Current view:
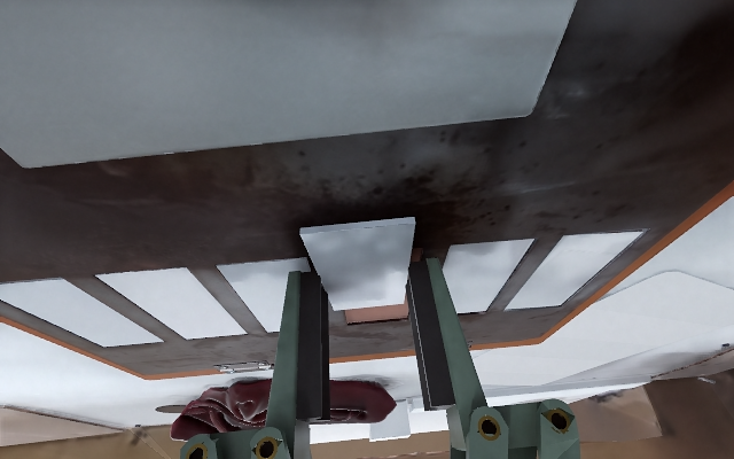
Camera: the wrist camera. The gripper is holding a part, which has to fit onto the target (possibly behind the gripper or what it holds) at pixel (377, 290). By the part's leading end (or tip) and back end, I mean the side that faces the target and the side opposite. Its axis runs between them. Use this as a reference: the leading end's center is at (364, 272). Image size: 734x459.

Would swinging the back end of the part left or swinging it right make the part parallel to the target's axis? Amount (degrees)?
0°

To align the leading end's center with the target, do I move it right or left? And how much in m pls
0.0051 m right

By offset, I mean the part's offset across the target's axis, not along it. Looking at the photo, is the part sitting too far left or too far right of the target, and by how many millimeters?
Too far left, 5.1 mm

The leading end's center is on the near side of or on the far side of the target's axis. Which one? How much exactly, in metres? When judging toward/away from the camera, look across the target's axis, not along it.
0.0293 m to the near side

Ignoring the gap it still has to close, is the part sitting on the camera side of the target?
Yes

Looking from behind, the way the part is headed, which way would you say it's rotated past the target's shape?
Counterclockwise.

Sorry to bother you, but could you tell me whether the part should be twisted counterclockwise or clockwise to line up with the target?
Clockwise

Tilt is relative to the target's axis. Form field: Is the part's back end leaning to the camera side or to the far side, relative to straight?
The back end leans 5° to the far side.

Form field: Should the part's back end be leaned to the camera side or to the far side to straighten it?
The back end should be leaned 5° to the camera side.

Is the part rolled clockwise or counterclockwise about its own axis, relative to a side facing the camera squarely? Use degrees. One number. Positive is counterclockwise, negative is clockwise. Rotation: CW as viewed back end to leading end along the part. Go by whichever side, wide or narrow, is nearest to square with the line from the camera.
1
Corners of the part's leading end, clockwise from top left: (300, 228), (414, 216), (403, 299), (333, 306)
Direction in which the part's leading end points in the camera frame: [-0.09, -0.85, 0.52]
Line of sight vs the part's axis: 66°
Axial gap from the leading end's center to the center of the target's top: 0.0058 m
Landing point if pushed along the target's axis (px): (363, 260)
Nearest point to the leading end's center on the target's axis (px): (378, 301)
